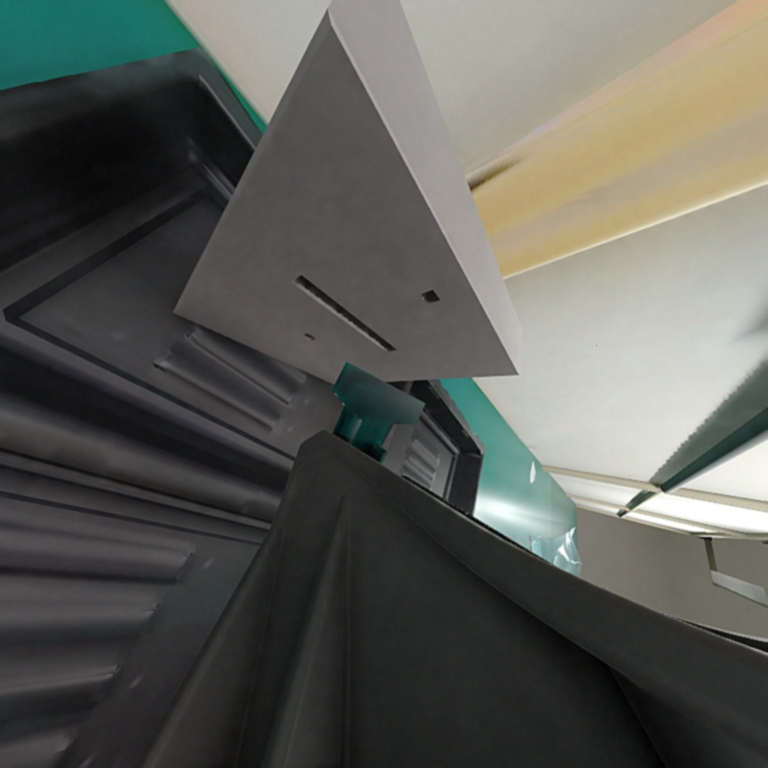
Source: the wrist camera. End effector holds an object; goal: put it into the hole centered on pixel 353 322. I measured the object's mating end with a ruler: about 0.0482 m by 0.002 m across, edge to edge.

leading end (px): [392, 384]
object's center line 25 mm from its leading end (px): [366, 436]
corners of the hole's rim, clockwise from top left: [291, 282], [301, 274], [397, 350], [386, 351]
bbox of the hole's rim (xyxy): [291, 274, 397, 351]
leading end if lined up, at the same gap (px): [340, 366]
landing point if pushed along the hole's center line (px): [401, 342]
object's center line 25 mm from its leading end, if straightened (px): [379, 443]
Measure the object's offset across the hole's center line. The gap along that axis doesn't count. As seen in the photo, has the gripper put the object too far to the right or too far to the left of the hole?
It has put it too far to the right.
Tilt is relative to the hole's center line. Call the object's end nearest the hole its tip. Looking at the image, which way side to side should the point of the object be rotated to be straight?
Left
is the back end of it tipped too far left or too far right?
left
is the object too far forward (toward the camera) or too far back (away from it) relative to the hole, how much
too far back, 6.1 mm
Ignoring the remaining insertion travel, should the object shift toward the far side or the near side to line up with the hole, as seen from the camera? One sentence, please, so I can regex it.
It should shift toward the near side.
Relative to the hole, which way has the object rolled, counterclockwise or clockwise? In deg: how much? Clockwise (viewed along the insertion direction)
counterclockwise, 6.5 degrees
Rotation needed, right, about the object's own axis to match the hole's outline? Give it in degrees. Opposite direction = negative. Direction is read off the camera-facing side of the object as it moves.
+6.5
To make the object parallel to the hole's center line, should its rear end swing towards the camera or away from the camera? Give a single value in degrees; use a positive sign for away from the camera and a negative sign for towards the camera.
-18.3
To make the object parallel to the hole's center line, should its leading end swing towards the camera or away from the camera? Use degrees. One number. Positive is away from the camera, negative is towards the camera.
+18.3
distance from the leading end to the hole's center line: 22.9 mm
